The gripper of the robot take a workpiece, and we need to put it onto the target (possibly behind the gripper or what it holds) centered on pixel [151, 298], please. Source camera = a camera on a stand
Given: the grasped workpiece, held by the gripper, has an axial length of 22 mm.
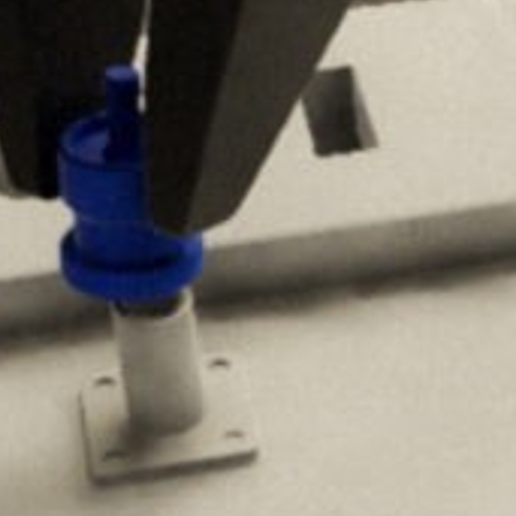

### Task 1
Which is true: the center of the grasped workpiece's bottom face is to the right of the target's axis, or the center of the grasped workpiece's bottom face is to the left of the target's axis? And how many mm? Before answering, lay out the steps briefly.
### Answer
Bottom at x=133, y=267, target at x=151, y=298
Gap along the axis ≈ 3.4 mm
Pushed straight on, it lands at x=137, y=294
Its miss has a component of 13.3 px to the left
Scale that way ≈ 9.84 px/mm
Offset = 13.3 / 9.84 = 1.4 mm
=> Left, 1.4 mm

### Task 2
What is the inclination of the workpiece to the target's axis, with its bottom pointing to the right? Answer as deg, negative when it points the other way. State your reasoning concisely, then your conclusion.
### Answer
Bottom at x=133, y=267
20 mm back along its center line: x=122, y=91
If it were straight, that would be at x=108, y=102
The difference has a component of 14.9 px to the right
At about 10.35 px/mm, that's 14.9 / 10.35 = 1.4 mm
Its back end leans asin(1.4 / 20) = 4° that way, so its bottom points to the left
=> -4

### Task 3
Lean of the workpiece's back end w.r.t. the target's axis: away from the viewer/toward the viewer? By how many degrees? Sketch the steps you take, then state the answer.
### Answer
If it were straight, the workpiece would be seen about 55° from end-on
It's seen about 60° from end-on
Its back end leans 60 - 55 = 5° away from the viewer, so its bottom points toward the viewer
=> Away, 5 degrees
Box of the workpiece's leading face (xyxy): [60, 233, 204, 304]
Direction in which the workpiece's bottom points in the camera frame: [-0.03, 0.89, 0.46]
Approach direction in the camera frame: [0.02, 0.83, 0.56]
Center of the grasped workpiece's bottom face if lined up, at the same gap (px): x=147, y=271
